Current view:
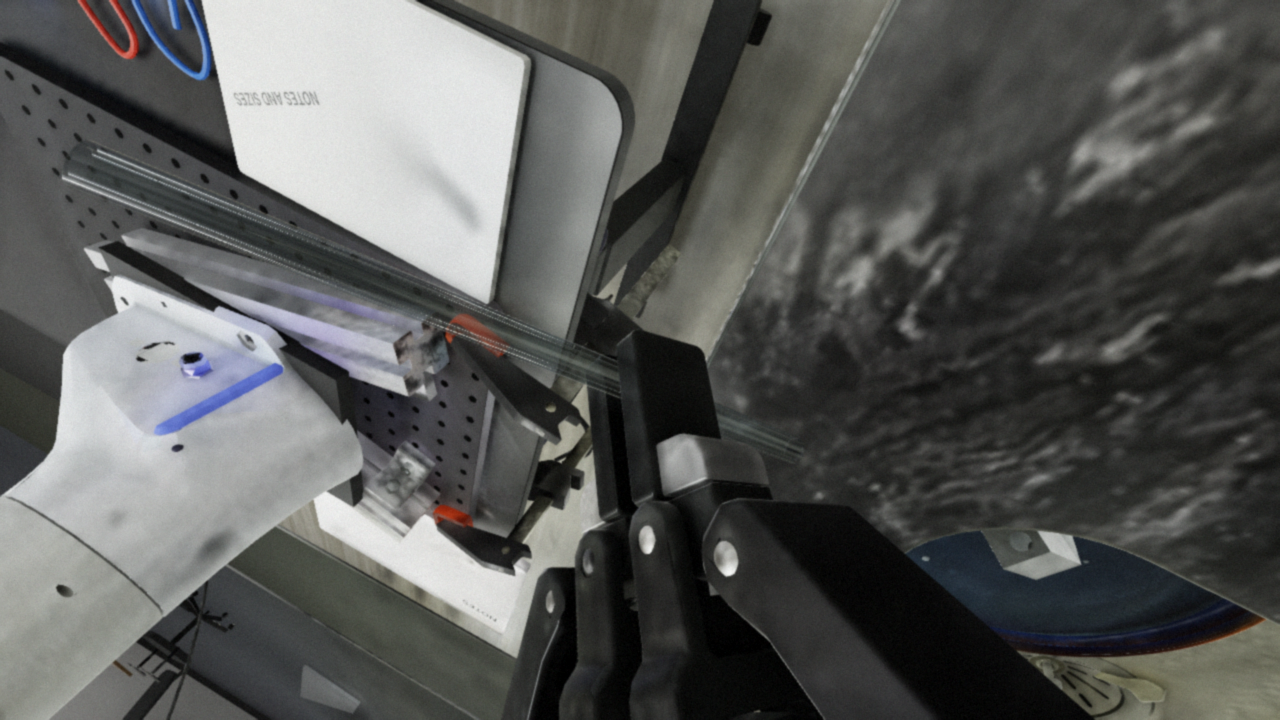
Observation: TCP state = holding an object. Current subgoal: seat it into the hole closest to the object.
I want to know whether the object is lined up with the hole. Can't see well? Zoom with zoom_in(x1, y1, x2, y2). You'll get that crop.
zoom_in(680, 290, 1110, 720)
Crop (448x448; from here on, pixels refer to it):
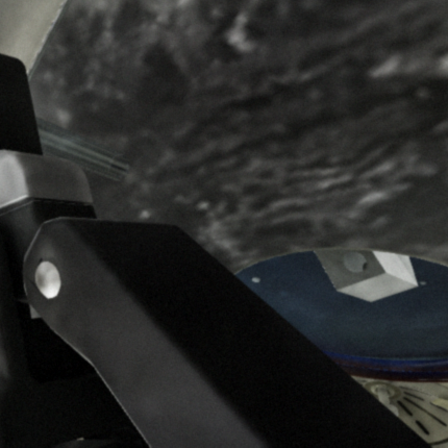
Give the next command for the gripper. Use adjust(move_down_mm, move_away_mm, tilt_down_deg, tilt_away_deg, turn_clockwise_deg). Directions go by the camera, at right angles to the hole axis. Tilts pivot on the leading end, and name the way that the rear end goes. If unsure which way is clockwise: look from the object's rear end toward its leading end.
adjust(-0.8, -0.2, 0, -7, 0)
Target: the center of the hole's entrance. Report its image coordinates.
(354, 262)
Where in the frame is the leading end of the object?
(119, 167)
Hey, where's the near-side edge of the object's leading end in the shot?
(129, 171)
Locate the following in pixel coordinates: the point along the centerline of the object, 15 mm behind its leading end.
(77, 150)
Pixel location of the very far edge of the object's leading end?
(109, 162)
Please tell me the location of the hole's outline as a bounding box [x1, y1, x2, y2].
[343, 251, 366, 272]
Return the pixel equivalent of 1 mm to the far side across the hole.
2.8
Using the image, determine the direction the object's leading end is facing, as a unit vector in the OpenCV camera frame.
[0.82, 0.35, 0.44]
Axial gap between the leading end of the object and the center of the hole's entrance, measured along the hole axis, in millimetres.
166.0 mm
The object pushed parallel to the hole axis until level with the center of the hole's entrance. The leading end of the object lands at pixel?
(353, 263)
